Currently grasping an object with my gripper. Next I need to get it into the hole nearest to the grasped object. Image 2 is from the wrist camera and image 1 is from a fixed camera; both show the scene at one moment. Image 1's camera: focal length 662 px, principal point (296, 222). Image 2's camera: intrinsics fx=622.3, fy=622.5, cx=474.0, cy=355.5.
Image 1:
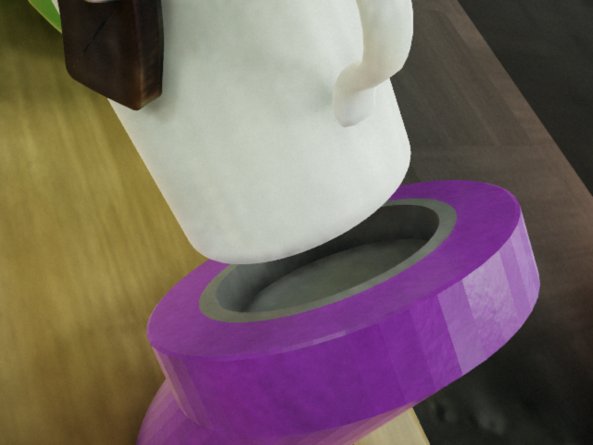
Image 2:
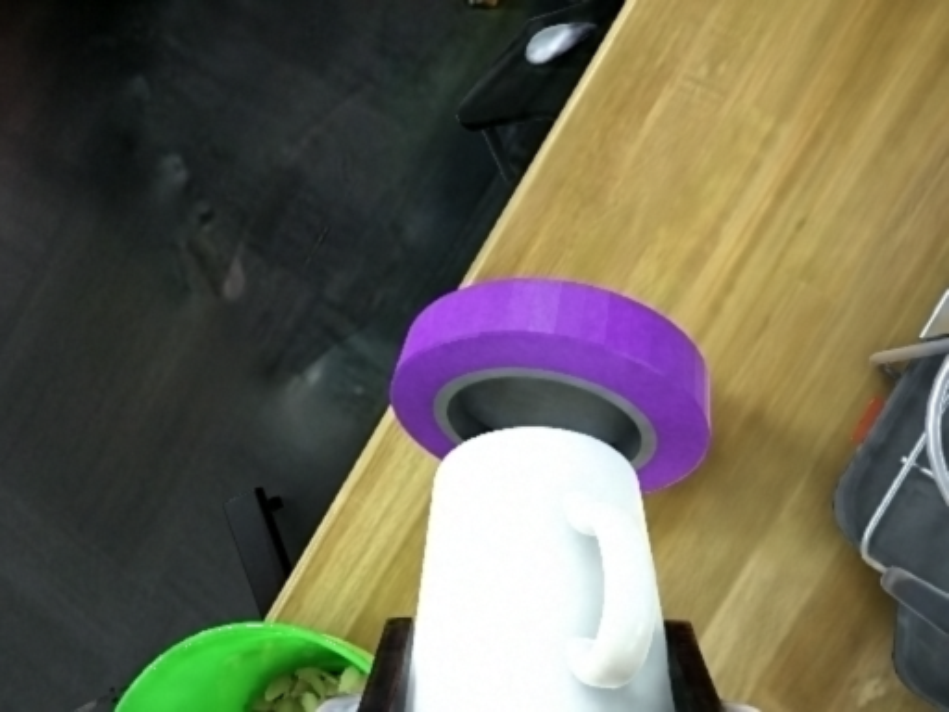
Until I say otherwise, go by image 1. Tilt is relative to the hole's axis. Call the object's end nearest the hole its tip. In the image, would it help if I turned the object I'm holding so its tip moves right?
No
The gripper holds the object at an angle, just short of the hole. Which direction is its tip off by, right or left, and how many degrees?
Right, 3.2 degrees
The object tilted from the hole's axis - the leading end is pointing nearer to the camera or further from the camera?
further
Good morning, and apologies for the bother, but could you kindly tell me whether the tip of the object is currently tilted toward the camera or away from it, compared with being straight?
Away
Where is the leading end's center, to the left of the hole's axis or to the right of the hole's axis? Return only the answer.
left
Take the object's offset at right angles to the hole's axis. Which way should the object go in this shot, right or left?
It should go right.
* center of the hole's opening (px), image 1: (325, 252)
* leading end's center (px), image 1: (304, 203)
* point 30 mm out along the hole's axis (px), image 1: (290, 157)
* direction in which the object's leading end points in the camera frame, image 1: [0.37, 0.82, 0.43]
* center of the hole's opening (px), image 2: (541, 431)
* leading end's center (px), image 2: (535, 474)
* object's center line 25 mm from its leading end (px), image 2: (537, 544)
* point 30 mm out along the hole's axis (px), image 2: (528, 511)
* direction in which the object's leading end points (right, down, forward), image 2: [0.04, -0.75, 0.66]
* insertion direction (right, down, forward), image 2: [0.20, -0.80, 0.57]
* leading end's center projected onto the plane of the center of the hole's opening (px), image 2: (542, 433)
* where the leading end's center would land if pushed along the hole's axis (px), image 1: (322, 253)
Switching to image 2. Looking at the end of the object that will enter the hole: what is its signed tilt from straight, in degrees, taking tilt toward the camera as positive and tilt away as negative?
-6.0°
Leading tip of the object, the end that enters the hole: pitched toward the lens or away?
Away
